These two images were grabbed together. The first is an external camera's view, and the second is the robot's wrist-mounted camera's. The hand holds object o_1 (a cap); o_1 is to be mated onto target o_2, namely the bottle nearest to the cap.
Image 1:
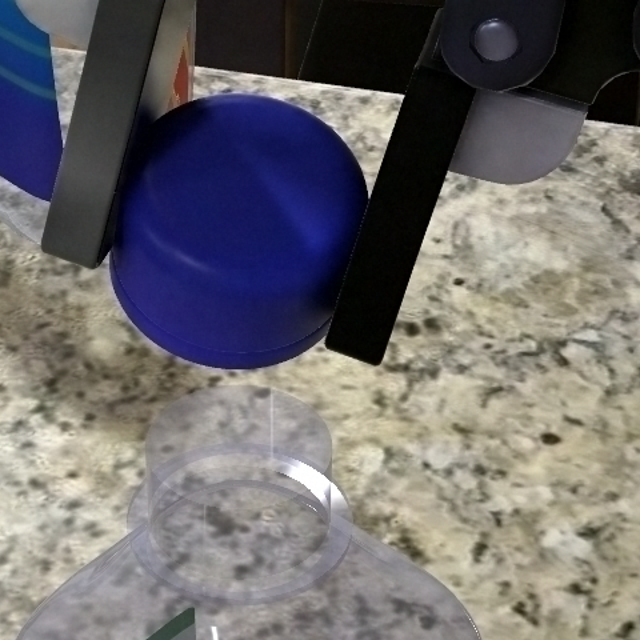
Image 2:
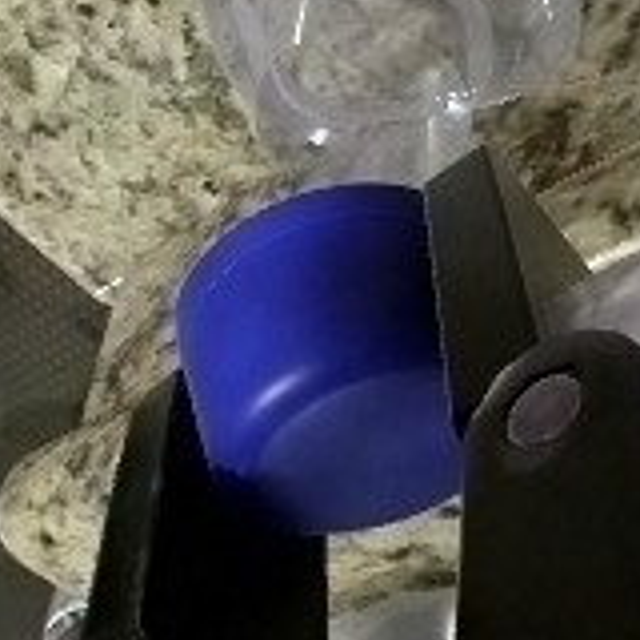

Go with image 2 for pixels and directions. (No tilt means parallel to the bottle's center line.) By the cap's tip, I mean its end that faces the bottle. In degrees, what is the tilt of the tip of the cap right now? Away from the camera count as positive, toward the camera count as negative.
-3°
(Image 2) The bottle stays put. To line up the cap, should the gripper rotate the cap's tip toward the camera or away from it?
Rotate the tip 3° away from the camera.
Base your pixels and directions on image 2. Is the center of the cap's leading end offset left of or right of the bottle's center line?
left
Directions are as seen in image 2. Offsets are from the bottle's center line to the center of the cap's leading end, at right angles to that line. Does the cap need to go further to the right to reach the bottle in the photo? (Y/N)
Y
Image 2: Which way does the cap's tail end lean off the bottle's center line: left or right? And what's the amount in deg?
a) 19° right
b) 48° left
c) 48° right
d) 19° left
a
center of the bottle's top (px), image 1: (238,443)
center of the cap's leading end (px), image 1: (229,268)
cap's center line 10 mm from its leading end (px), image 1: (239,221)
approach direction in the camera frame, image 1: [0.06, 0.76, 0.65]
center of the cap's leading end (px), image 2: (330,300)
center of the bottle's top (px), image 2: (361,118)
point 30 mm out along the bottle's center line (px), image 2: (345,304)
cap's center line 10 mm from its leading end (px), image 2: (360,381)
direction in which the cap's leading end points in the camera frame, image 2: [-0.32, -0.69, 0.65]
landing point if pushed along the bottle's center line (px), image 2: (348,119)
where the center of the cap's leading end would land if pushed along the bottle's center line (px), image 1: (230,438)
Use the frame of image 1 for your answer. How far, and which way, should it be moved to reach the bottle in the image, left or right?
1.1 mm right
